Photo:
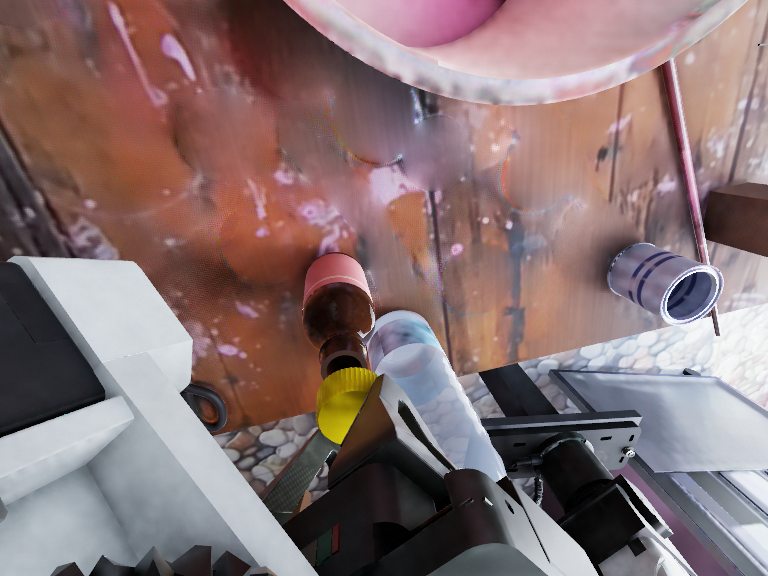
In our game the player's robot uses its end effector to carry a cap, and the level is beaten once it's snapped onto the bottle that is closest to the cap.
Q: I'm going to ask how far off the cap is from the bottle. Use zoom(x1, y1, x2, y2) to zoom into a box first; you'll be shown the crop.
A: zoom(260, 280, 430, 450)
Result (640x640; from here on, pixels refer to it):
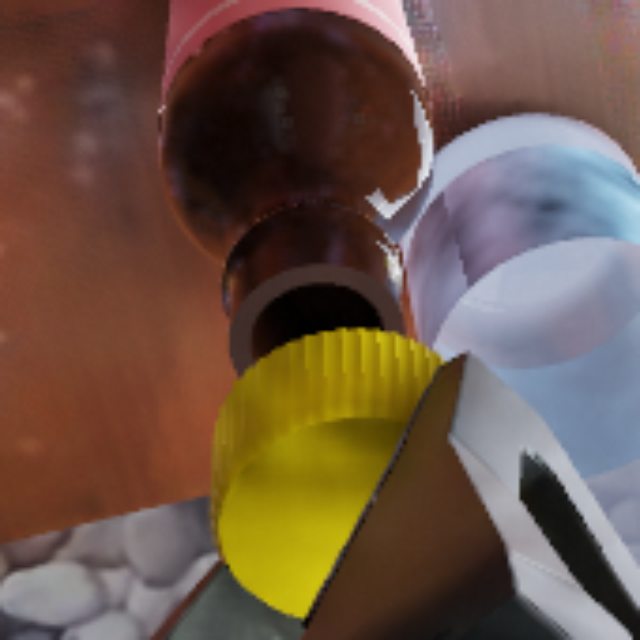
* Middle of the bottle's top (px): (317, 339)
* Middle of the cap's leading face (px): (347, 437)
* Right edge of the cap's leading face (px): (478, 421)
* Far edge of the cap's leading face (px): (357, 538)
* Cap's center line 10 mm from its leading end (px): (352, 497)
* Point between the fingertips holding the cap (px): (379, 479)
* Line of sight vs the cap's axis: 40°
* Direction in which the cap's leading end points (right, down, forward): [-0.13, -0.40, 0.91]
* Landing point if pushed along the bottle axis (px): (328, 277)
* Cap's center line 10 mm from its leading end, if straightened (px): (354, 497)
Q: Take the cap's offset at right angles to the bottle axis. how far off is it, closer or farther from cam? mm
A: closer, 10.1 mm
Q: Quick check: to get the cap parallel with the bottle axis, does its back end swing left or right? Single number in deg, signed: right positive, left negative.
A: 2
